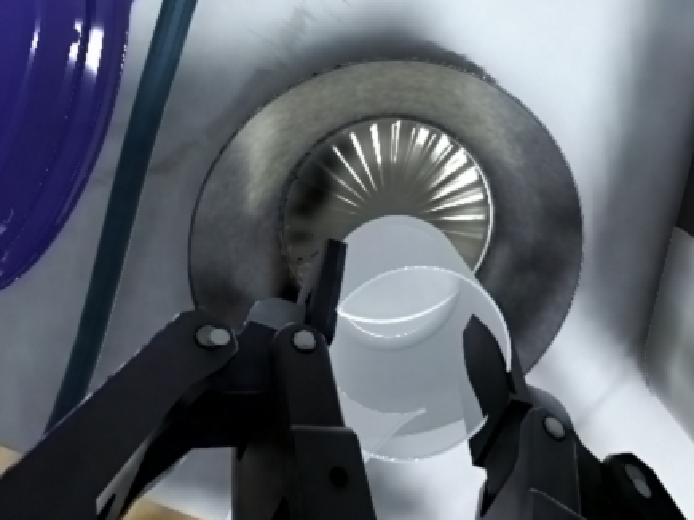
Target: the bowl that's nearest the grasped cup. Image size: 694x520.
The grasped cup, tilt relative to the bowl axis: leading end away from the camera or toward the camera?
Away
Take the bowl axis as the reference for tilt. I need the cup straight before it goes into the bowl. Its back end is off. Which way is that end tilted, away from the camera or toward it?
Toward the camera.
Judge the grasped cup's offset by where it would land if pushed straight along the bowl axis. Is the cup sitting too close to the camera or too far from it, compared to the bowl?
Too far
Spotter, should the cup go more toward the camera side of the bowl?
Yes
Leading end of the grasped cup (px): (393, 279)
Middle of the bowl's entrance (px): (394, 254)
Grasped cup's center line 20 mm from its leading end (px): (401, 308)
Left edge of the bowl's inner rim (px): (194, 294)
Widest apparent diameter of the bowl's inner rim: 393 px
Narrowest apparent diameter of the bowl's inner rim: 366 px
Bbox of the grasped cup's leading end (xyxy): [327, 214, 457, 344]
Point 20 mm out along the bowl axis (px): (399, 285)
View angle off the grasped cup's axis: 24 deg
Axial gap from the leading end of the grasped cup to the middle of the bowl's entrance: 0.45 cm
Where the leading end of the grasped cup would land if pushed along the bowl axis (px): (392, 272)
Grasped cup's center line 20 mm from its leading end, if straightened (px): (399, 314)
